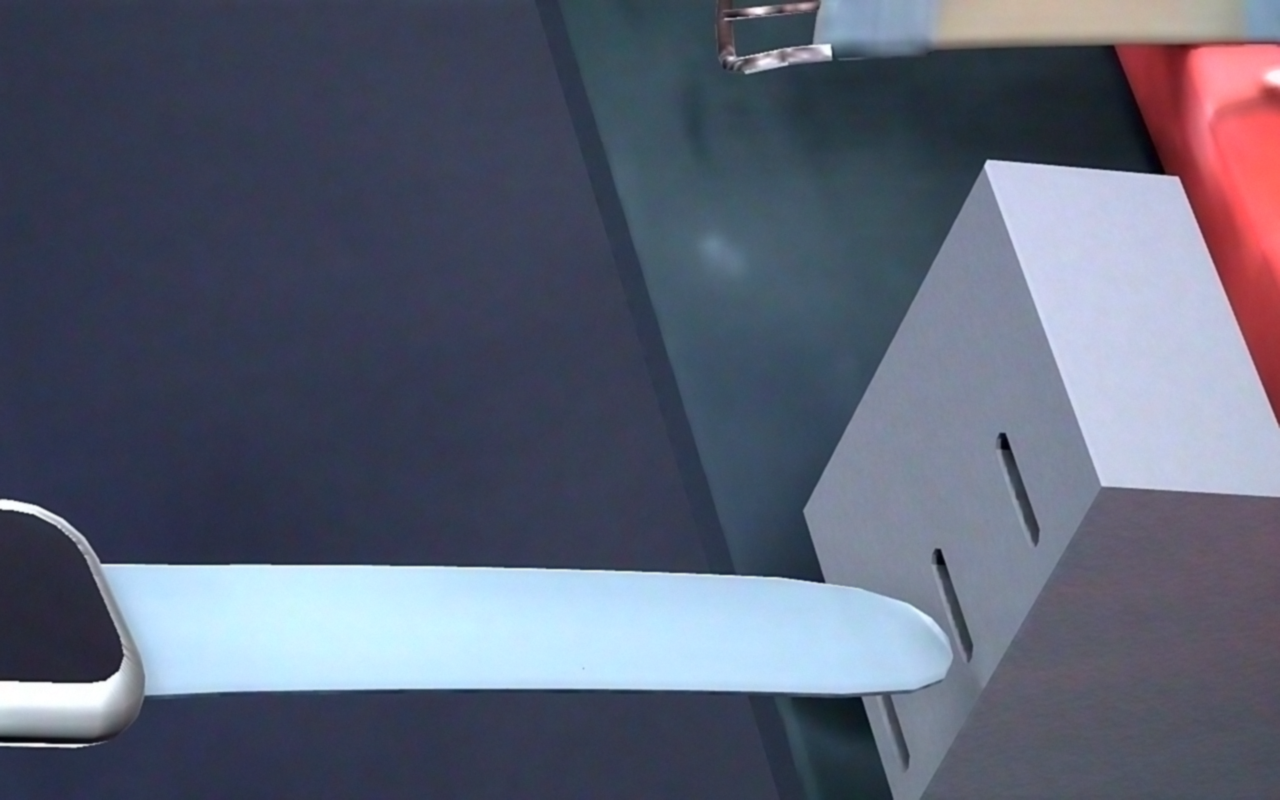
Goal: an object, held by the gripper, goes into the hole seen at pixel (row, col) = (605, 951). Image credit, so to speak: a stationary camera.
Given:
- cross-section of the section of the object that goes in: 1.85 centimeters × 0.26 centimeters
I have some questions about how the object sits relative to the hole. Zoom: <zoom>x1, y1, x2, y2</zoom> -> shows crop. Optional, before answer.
<zoom>570, 200, 1170, 800</zoom>
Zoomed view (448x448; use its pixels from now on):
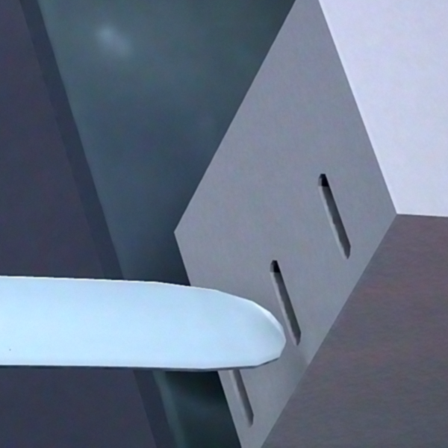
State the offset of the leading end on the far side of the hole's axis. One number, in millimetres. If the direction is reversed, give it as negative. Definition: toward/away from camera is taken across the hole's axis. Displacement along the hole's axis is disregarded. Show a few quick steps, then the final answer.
Leading end at (279, 330), hole at (285, 302)
Gap along the axis ≈ 5.5 mm
Pushed straight in, it lands at (306, 332)
Its miss has a component of 22.3 px nearer to the camera
Scale that way ≈ 2.42 px/mm
Offset = 22.3 / 2.42 = 9.2 mm
Answer: -9.2
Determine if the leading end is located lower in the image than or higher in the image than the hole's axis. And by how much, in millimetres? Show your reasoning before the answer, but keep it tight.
Leading end at (279, 330), hole at (285, 302)
Gap along the axis ≈ 5.5 mm
Pushed straight in, it lands at (306, 332)
Its miss has a component of 28.1 px toward the bottom of the picture
Scale that way ≈ 5.43 px/mm
Offset = 28.1 / 5.43 = 5.2 mm
Answer: Lower, 5.2 mm
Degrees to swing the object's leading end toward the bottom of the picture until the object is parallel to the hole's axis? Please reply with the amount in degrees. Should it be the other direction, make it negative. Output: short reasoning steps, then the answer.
Leading end at (279, 330)
50 mm back along its center line: (62, 324)
If it were straight, that would be at (25, 319)
The difference has a component of 3.2 px toward the bottom of the picture
At about 5.69 px/mm, that's 3.2 / 5.69 = 0.6 mm
Its back end leans asin(0.6 / 50) = 1° that way, so its leading end points toward the top of the picture
Answer: 1
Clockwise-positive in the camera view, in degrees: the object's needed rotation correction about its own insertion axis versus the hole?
2°
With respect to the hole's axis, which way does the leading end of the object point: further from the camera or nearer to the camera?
Further
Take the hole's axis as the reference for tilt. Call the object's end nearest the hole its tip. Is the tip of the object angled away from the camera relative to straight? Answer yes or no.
yes
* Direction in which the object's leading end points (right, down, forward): [0.79, 0.05, 0.61]
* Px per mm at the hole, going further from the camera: 2.4
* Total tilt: 15°
